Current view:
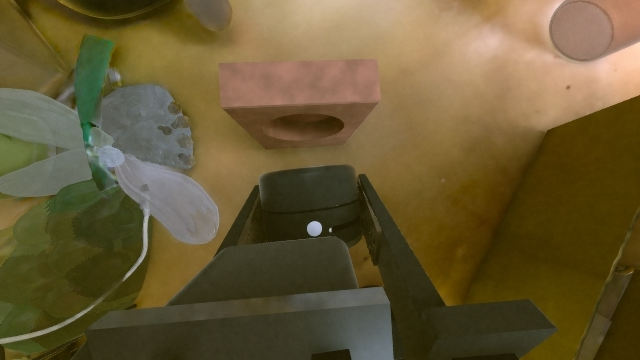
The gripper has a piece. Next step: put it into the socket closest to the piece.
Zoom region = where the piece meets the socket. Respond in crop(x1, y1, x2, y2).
crop(190, 20, 490, 320)
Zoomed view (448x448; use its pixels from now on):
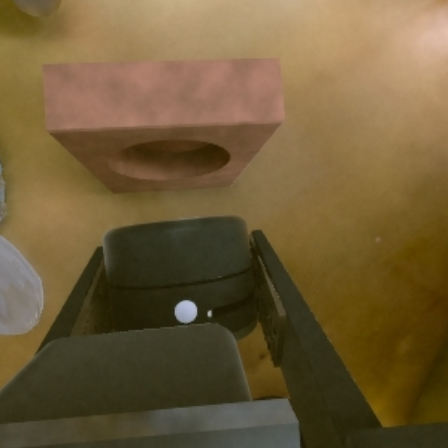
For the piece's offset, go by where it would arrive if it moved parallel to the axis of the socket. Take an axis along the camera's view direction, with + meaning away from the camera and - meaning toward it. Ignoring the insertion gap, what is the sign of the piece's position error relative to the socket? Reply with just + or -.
-
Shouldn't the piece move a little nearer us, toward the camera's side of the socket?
No
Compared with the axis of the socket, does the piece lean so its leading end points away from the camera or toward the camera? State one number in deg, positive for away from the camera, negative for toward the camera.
-4.2
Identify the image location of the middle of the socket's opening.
x=170, y=164
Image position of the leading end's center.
x=175, y=222
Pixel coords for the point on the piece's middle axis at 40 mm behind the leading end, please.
x=186, y=322
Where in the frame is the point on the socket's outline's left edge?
x=110, y=167
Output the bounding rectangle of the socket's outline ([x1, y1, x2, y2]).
[108, 139, 230, 179]
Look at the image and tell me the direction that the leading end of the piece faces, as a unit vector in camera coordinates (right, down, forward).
[-0.11, -0.99, -0.03]
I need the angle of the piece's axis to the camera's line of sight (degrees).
88.0 degrees
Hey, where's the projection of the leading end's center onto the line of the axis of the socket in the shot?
x=175, y=227
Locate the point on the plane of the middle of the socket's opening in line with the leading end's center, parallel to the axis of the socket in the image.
x=169, y=147
